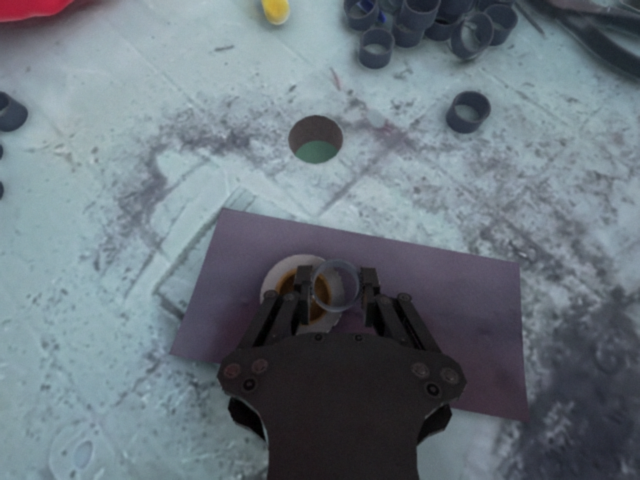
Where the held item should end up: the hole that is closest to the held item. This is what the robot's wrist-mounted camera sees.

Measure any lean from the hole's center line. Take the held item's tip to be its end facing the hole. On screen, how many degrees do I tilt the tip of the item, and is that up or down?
4°, up
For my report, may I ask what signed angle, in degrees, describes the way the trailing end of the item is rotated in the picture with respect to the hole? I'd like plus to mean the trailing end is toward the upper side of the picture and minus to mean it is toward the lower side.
+4°
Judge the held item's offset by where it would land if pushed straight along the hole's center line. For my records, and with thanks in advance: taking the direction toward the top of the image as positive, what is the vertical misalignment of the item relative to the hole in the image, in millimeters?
+5 mm
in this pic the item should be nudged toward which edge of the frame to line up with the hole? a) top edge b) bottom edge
b
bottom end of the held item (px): (335, 287)
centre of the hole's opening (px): (302, 295)
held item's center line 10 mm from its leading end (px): (335, 284)
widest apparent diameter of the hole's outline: 54 px
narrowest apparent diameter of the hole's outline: 52 px
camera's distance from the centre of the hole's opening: 18.4 cm
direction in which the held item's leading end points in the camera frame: [0.01, 0.31, 0.95]
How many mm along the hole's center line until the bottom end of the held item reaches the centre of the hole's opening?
Can't tell exactly from nearly end-on: probably 0 to 11 mm. A look from the side would help.
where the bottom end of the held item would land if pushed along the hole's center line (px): (335, 287)
